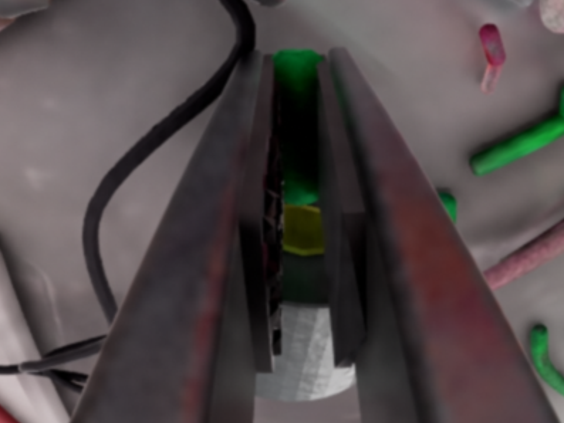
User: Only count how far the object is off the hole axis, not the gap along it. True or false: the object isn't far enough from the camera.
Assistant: True

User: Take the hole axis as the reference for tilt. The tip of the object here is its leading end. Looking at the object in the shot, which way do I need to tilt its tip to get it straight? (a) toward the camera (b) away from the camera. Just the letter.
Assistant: b

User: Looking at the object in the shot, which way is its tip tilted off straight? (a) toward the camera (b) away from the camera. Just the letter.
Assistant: a

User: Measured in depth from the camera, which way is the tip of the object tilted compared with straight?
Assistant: Toward the camera

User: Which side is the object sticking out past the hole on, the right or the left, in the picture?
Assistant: left

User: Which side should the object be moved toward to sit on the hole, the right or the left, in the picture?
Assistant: right

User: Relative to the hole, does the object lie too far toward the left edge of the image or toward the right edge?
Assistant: It lies too far toward the left edge.

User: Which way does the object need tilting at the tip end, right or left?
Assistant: Left

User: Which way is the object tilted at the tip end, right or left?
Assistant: Right
